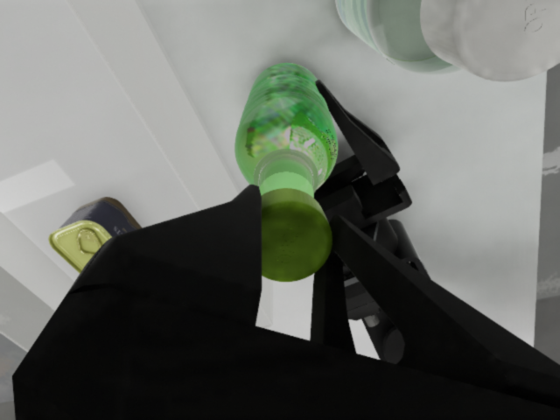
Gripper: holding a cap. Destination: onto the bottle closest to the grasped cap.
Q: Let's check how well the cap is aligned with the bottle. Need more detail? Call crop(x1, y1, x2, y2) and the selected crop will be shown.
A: crop(200, 100, 430, 330)
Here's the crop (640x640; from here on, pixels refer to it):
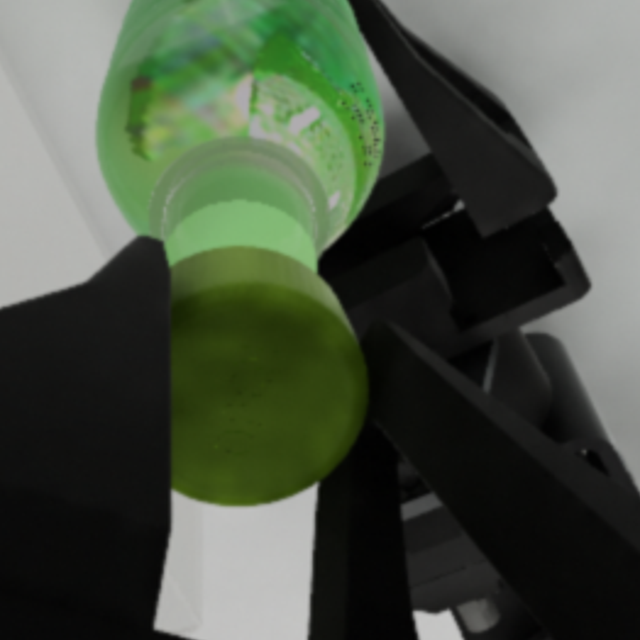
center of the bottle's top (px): (238, 269)
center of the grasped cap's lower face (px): (235, 356)
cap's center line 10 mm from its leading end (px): (243, 391)
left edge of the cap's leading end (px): (119, 358)
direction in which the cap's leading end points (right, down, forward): [-0.07, -0.38, 0.92]
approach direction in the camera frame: [0.02, -0.57, 0.82]
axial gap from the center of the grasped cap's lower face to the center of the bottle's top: 32.9 mm
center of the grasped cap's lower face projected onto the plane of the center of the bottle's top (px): (238, 230)
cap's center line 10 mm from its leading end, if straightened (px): (234, 406)
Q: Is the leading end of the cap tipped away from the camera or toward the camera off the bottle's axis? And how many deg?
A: away, 13°
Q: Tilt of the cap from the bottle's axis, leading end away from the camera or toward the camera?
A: away
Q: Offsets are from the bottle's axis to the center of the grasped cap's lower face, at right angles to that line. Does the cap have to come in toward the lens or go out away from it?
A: out
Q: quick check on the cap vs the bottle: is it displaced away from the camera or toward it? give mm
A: toward the camera, 7.5 mm
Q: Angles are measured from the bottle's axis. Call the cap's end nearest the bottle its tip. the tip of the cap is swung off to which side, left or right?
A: left
